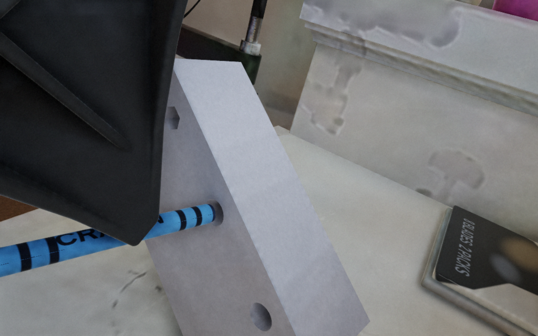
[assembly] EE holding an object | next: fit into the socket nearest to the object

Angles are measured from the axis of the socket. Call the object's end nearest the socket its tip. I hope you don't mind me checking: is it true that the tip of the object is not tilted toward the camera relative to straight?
No
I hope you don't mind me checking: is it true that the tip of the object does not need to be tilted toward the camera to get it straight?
Yes
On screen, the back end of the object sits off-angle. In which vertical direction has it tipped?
Up
